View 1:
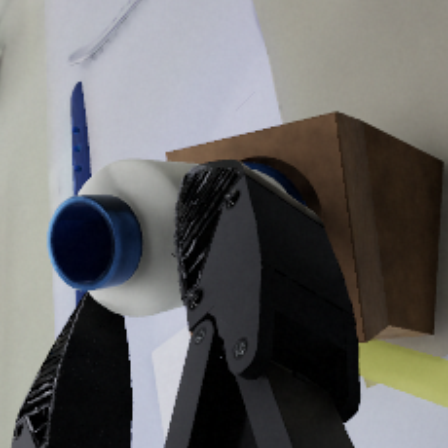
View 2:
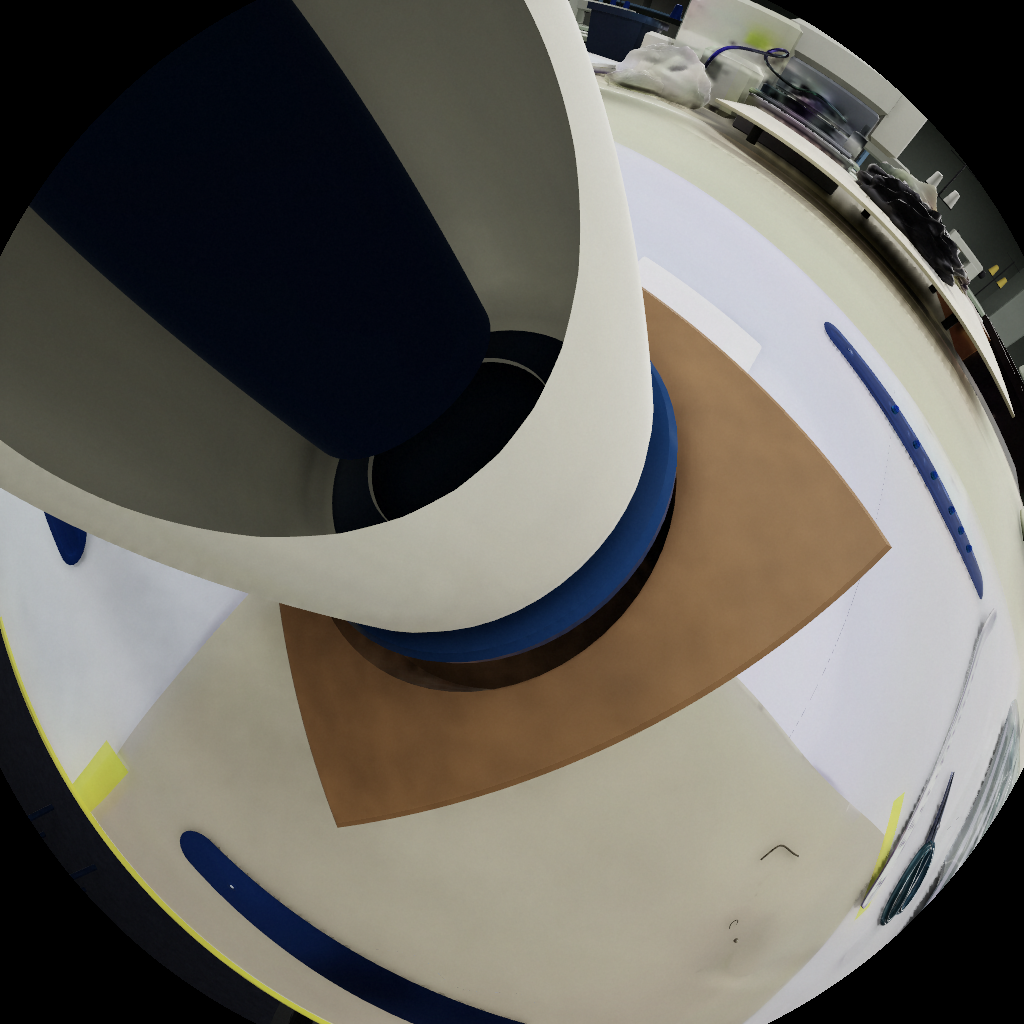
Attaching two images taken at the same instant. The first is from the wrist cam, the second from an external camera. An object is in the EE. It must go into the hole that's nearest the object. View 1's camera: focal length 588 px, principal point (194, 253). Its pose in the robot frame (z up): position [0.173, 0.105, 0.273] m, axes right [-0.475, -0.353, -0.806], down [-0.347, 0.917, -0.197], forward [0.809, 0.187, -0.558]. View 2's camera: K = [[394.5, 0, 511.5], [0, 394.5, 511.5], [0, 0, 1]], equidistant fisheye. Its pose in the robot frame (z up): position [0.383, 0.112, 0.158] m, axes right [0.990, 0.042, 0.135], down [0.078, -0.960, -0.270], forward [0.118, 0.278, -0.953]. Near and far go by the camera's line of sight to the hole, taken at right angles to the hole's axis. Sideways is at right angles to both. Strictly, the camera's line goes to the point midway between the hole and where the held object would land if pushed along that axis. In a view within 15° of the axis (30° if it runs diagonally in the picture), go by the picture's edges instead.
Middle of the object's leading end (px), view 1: (250, 227)
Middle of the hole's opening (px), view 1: (258, 224)
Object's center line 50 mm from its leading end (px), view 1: (191, 233)
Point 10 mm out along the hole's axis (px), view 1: (248, 225)
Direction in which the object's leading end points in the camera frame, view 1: [0.53, -0.09, 0.84]
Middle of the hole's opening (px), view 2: (460, 475)
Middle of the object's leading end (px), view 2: (467, 454)
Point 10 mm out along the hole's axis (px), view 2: (427, 441)
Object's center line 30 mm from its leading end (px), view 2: (335, 300)
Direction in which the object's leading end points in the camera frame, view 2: [0.33, 0.38, 0.86]
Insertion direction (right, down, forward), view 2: [0.34, 0.37, 0.86]
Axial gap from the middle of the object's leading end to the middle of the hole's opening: 3 mm
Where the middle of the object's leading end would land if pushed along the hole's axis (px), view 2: (475, 463)
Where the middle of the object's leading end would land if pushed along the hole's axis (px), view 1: (252, 226)
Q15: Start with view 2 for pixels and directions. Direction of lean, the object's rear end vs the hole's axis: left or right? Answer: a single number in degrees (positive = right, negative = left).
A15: 0
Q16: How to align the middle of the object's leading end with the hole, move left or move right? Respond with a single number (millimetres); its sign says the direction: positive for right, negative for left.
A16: -3
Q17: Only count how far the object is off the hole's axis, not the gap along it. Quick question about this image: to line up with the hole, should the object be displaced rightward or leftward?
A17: It should be displaced leftward.
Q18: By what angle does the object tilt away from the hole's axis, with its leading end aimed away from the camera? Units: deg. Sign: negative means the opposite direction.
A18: 0
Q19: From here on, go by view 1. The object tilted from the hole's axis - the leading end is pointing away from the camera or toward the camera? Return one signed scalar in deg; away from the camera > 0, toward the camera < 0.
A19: 0
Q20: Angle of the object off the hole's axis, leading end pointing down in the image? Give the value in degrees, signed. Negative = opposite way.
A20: 0
